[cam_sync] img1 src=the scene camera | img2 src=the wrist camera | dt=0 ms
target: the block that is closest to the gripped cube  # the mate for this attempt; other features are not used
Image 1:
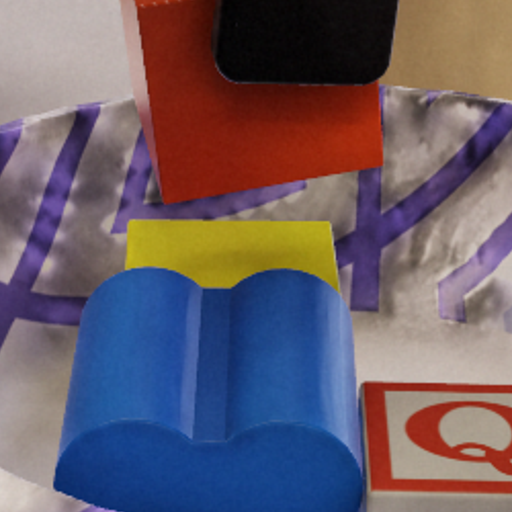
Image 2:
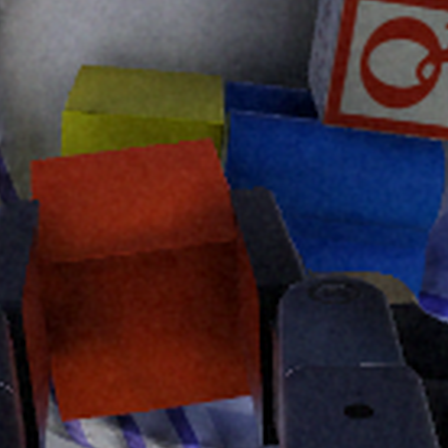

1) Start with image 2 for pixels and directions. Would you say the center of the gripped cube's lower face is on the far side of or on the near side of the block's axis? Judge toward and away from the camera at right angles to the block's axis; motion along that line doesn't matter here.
Near side
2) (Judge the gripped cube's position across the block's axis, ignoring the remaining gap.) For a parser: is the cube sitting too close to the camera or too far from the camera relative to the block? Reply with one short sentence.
It is too close to the camera.
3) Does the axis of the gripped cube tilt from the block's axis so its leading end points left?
Yes
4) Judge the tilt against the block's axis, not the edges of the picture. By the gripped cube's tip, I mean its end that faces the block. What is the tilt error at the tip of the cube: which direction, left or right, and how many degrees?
Left, 10°
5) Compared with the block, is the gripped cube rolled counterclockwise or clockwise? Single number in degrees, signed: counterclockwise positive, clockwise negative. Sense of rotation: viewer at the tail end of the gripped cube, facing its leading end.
8
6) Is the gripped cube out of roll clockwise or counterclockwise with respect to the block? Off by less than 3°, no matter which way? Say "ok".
Counterclockwise
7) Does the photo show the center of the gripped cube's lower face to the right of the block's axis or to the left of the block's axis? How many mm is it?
Left, 0.7 mm
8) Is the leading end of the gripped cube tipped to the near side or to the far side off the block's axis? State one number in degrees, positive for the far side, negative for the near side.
-6
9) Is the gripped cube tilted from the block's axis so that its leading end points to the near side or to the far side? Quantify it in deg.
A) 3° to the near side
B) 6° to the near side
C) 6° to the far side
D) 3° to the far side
B
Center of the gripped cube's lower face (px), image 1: (254, 128)
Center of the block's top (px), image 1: (231, 263)
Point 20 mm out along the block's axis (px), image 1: (234, 127)
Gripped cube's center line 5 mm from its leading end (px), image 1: (250, 96)
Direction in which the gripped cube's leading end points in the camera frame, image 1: [0.09, 0.81, 0.57]
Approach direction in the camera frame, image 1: [-0.02, 0.90, 0.44]
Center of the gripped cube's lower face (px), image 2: (129, 225)
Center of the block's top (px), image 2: (138, 192)
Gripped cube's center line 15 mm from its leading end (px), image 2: (138, 279)
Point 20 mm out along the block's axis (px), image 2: (131, 241)
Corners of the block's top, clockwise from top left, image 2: (61, 109), (225, 122), (211, 269), (56, 257)
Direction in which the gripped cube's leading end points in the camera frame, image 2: [-0.16, -0.49, 0.86]
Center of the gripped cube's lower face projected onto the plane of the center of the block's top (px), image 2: (136, 178)
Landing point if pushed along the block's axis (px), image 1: (251, 261)
